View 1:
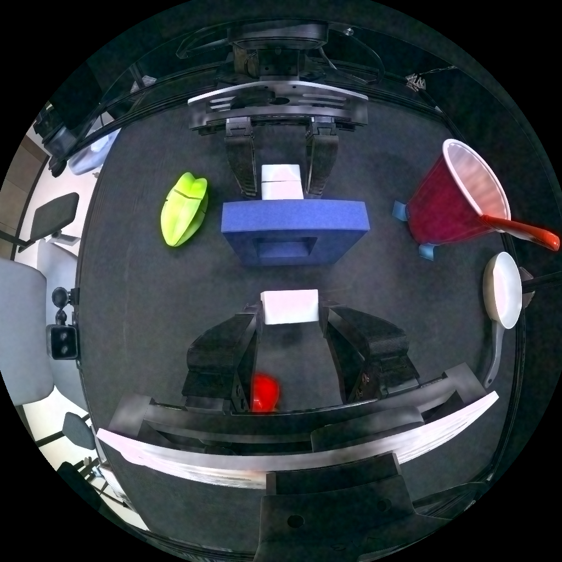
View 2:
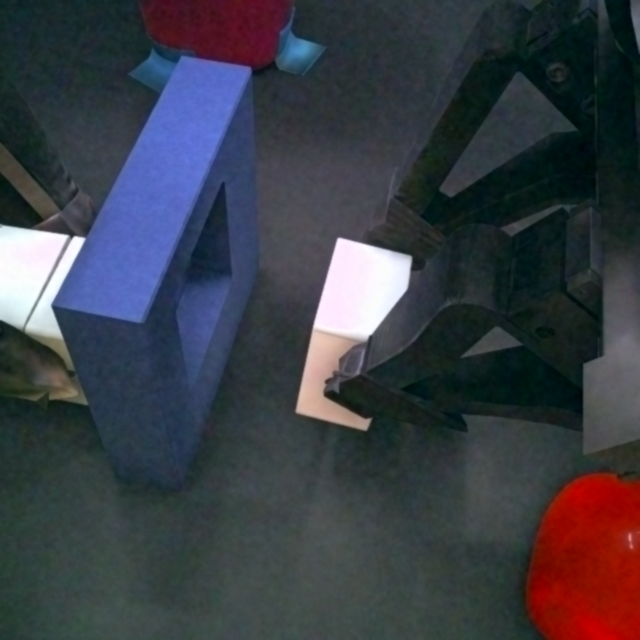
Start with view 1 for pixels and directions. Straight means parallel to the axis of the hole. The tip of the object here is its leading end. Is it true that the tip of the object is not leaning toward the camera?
No
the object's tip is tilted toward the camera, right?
yes
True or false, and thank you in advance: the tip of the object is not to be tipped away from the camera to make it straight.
False
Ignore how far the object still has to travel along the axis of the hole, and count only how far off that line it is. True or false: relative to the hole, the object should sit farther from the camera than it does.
False
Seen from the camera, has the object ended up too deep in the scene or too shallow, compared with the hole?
Too deep
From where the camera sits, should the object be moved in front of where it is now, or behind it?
in front
